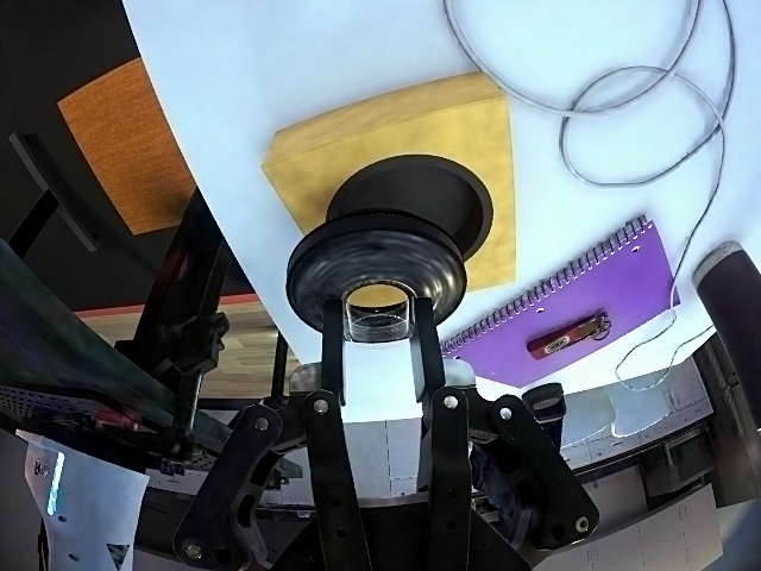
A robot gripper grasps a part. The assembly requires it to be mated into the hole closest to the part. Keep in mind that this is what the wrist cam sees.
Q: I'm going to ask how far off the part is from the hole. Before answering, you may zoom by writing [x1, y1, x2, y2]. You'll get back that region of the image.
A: [140, 60, 520, 440]
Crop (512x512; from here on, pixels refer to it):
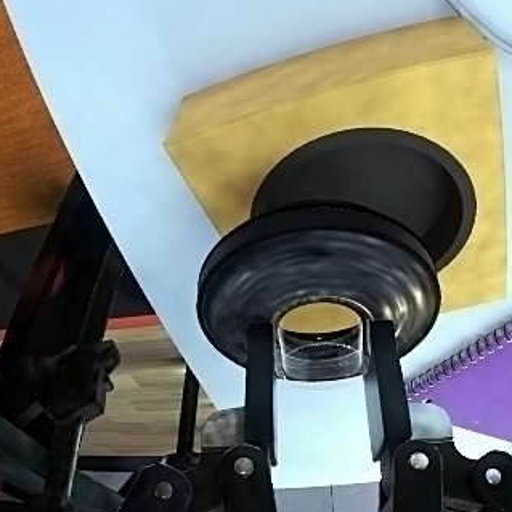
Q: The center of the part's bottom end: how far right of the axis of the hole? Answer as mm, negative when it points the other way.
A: -19
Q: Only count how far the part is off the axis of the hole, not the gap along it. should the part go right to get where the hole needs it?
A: yes
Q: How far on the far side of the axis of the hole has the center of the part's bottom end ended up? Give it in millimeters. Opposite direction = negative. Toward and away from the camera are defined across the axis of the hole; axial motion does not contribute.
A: -7
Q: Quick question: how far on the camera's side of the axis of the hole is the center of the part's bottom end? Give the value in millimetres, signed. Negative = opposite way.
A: +7
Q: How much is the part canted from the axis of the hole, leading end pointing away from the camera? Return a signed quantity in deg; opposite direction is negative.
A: +2
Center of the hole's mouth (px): (365, 226)
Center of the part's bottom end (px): (317, 283)
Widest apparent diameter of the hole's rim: 200 px
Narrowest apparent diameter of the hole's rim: 148 px
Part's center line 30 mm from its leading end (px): (322, 358)
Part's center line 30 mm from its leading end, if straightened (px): (321, 359)
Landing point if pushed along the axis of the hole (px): (314, 219)
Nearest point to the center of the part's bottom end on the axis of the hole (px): (375, 289)
